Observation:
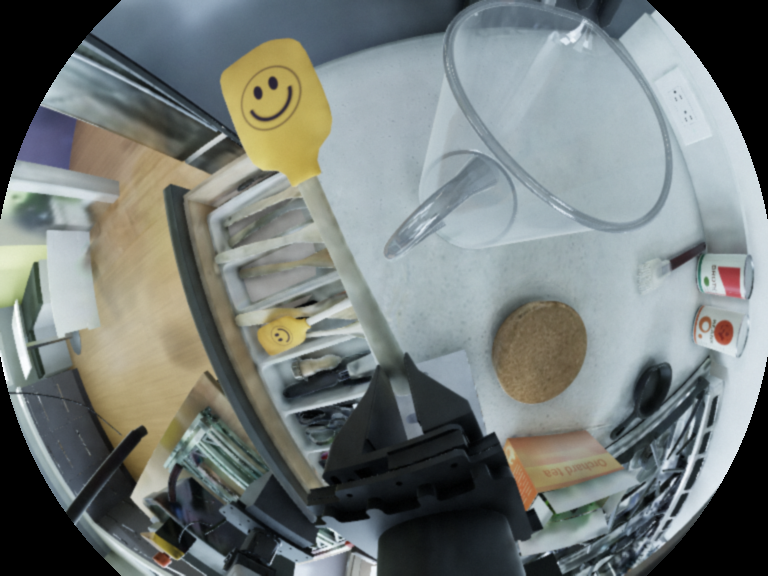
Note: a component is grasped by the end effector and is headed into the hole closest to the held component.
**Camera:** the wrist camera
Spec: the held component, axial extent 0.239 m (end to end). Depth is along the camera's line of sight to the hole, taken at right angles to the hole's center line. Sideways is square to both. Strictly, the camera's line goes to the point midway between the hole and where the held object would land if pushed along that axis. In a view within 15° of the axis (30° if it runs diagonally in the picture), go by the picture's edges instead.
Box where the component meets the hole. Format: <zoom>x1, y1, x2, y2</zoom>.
<zoom>340, 320, 460, 440</zoom>
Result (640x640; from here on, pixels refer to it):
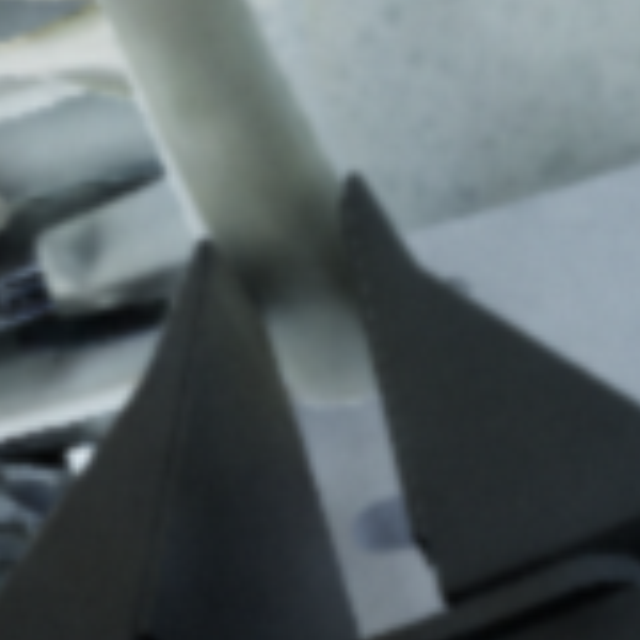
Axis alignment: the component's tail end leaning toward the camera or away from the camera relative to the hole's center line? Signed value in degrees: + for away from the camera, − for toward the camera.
6.2
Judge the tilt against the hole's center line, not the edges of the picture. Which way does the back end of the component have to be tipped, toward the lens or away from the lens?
Toward the lens
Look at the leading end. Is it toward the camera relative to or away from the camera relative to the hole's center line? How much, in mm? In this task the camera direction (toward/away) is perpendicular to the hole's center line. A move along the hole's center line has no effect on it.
toward, 1.2 mm
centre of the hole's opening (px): [423, 517]
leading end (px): [367, 388]
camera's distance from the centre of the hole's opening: 21.9 cm
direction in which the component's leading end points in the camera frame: [0.38, 0.86, 0.34]
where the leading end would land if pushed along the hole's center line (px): [443, 512]
